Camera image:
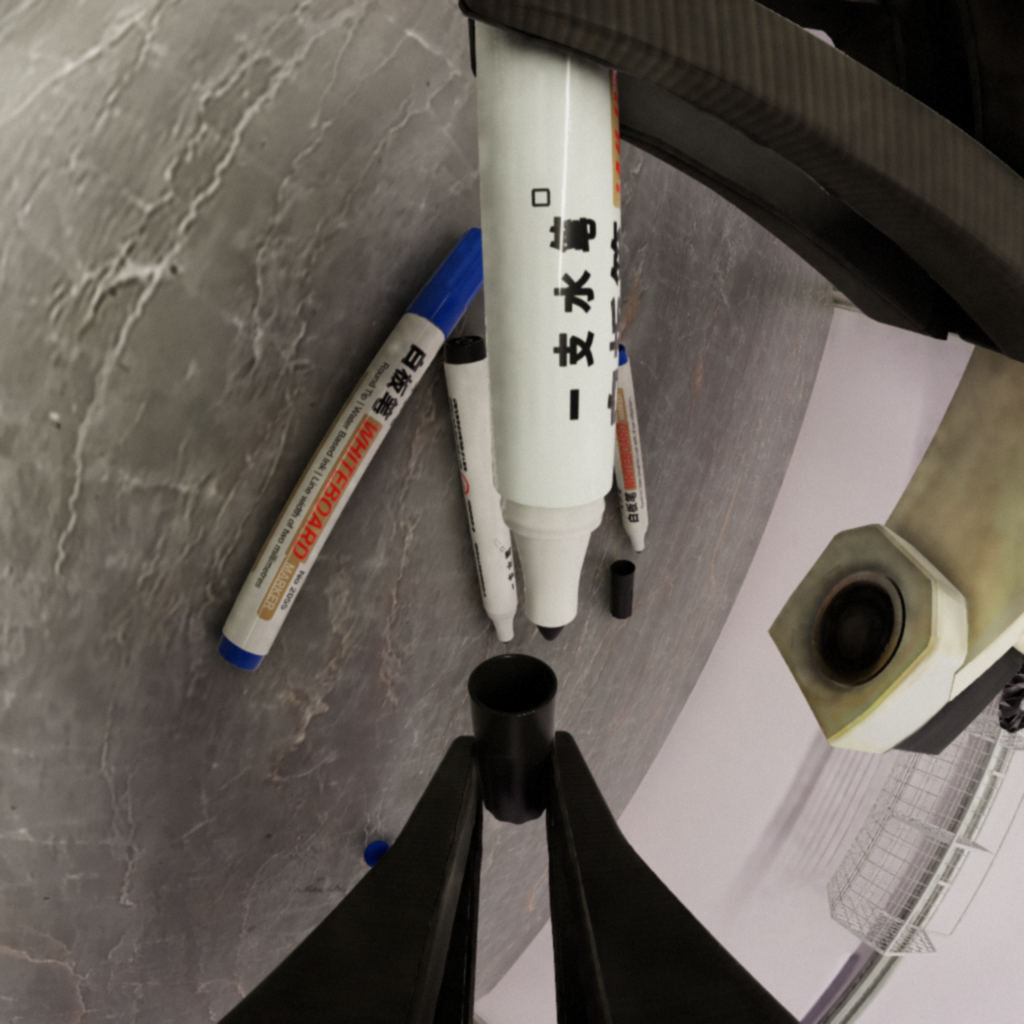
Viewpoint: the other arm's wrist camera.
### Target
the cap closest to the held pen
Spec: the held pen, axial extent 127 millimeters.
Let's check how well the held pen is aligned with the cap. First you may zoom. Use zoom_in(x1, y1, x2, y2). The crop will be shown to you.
zoom_in(350, 440, 750, 840)
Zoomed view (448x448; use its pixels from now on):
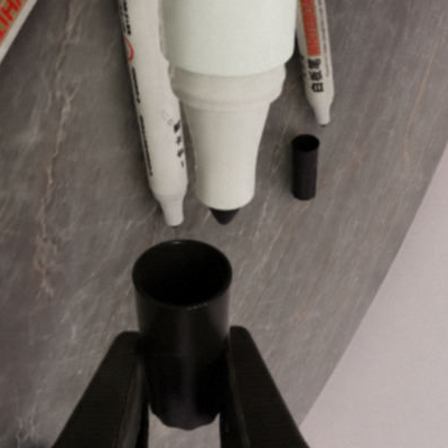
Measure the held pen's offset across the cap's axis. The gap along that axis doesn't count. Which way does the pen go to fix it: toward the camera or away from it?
Away from the camera, 3.1 mm.
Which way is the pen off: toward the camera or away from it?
Toward the camera, 3.1 mm.
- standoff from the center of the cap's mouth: 11.5 mm
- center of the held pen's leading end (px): [224, 222]
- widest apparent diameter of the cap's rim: 87 px
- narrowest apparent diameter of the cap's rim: 60 px
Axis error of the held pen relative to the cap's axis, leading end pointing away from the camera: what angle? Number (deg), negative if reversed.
+2
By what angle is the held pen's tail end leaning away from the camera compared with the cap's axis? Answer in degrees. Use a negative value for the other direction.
-2
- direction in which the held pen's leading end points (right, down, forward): [0.03, 0.89, 0.46]
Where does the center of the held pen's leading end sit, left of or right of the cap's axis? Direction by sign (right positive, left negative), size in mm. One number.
+5.6
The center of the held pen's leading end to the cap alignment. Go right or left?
left
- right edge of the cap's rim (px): [226, 271]
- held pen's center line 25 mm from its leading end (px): [227, 35]
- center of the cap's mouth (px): [182, 271]
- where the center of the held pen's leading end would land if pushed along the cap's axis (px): [222, 286]
